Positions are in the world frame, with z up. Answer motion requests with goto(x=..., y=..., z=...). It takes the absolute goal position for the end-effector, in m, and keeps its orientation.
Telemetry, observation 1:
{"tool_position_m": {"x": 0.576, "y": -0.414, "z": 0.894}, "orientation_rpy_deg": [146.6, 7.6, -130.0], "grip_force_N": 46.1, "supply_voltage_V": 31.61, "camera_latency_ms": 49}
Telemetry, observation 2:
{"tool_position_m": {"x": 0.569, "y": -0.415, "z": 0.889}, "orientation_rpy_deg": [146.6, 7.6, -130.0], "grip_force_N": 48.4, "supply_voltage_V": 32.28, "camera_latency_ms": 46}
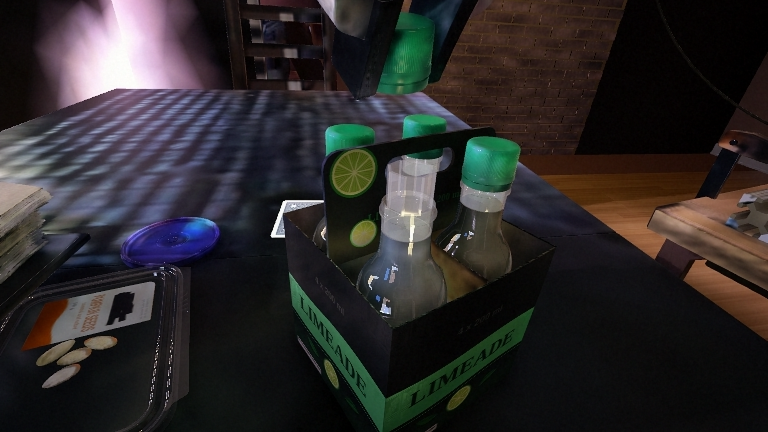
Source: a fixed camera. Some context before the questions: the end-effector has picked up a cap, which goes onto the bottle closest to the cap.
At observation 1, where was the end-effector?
{"x": 0.576, "y": -0.414, "z": 0.894}
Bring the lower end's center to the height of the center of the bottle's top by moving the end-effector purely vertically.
goto(x=0.569, y=-0.415, z=0.856)
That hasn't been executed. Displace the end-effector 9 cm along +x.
goto(x=0.659, y=-0.415, z=0.889)
